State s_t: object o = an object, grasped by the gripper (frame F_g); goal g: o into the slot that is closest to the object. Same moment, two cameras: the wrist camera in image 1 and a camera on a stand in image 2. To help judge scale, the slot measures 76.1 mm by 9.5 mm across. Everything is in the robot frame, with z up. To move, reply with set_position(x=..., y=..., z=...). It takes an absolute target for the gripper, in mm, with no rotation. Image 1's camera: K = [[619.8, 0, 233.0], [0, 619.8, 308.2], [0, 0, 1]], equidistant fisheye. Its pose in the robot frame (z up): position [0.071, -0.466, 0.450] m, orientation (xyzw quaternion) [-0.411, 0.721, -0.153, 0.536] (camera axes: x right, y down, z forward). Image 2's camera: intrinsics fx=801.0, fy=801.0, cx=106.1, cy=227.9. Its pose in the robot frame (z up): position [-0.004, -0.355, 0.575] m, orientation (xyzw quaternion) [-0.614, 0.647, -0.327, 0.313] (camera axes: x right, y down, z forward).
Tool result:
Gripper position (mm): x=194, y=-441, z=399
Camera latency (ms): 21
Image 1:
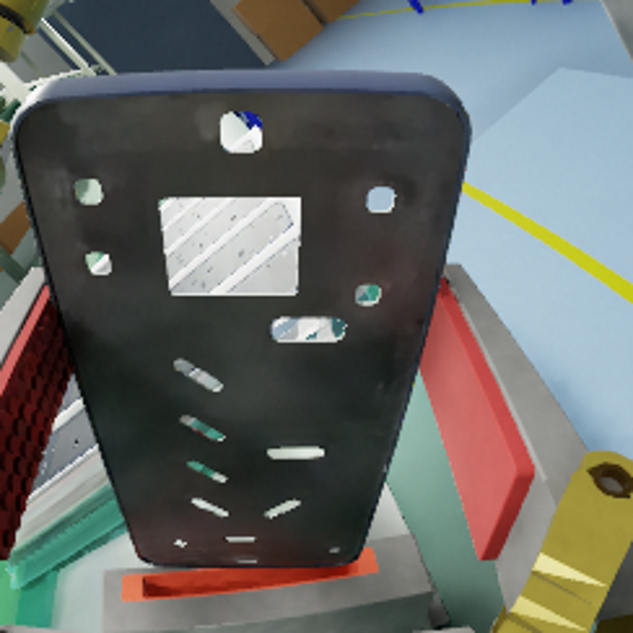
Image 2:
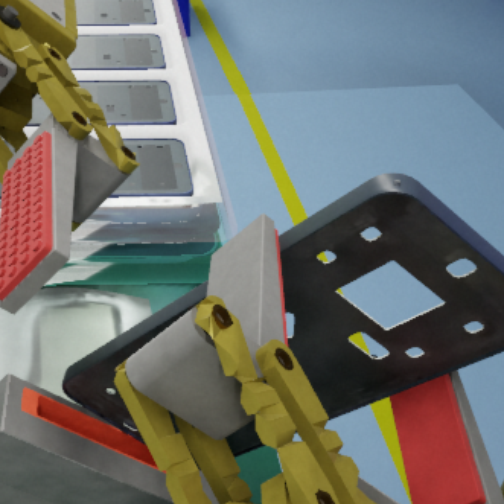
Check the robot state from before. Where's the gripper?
x=194, y=-441, z=399

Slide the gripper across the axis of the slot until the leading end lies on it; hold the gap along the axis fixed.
set_position(x=192, y=-441, z=399)
